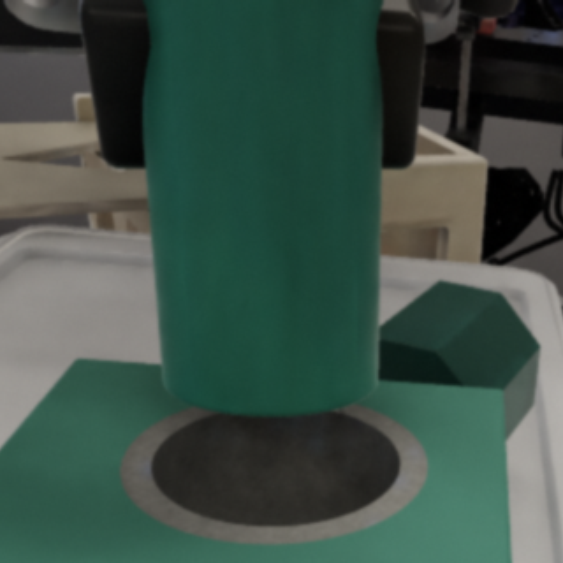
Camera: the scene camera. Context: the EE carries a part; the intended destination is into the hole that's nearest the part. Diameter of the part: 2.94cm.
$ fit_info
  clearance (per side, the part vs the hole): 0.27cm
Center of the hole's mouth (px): (279, 459)
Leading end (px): (273, 382)
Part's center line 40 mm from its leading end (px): (263, 73)
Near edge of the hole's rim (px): (281, 526)
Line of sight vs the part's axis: 72°
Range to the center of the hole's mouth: 14.6 cm
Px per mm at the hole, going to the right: 7.1
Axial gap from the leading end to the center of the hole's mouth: 11 mm
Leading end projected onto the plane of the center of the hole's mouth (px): (275, 449)
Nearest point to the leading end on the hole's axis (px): (276, 392)
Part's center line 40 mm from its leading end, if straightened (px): (261, 77)

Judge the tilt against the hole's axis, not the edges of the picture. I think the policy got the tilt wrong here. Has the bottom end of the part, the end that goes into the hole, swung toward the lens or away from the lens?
toward

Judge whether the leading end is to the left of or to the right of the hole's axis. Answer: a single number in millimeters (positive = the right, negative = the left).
0

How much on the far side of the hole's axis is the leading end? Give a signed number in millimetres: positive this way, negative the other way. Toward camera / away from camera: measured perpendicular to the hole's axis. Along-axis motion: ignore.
3

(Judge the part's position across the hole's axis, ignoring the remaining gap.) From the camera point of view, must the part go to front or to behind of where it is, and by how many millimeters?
To front, 3 mm
